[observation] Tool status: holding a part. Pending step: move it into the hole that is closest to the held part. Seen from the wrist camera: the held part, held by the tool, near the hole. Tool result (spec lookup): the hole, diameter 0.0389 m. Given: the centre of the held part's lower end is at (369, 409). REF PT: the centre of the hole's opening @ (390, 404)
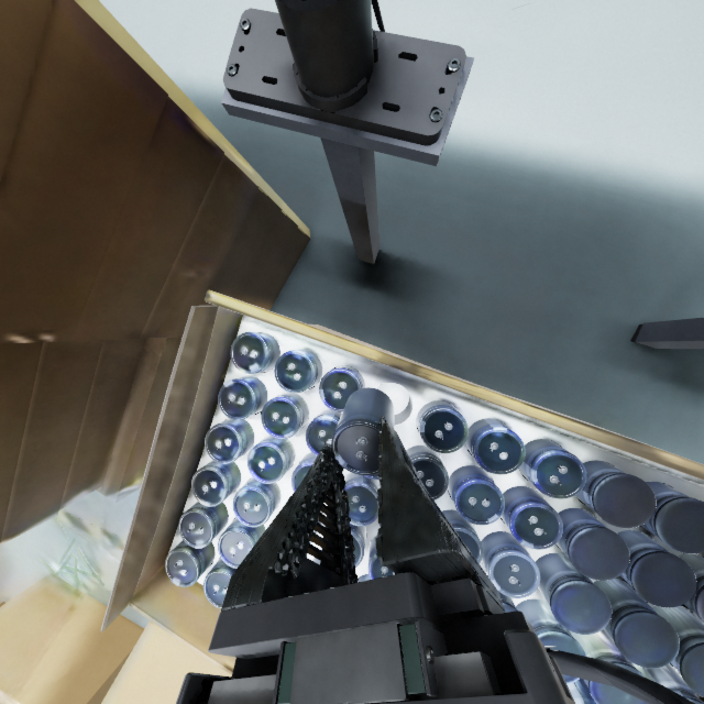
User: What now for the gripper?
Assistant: Swing the part's rear end 13.5° toward the top of the picture, pivoting on its leading end. Shift the part 0.0172 m to the right and 0.0029 m toward the bottom of the picture. Then guide it straight in.
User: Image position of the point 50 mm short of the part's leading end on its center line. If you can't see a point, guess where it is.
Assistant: (361, 449)
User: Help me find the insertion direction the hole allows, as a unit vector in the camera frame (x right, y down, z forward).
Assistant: [0.14, -0.02, 0.99]
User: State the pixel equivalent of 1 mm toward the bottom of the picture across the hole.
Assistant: 1.1
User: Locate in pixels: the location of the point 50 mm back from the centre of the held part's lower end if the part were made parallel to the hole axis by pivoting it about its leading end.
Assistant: (364, 431)
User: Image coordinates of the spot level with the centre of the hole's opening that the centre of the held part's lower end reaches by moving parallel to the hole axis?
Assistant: (371, 400)
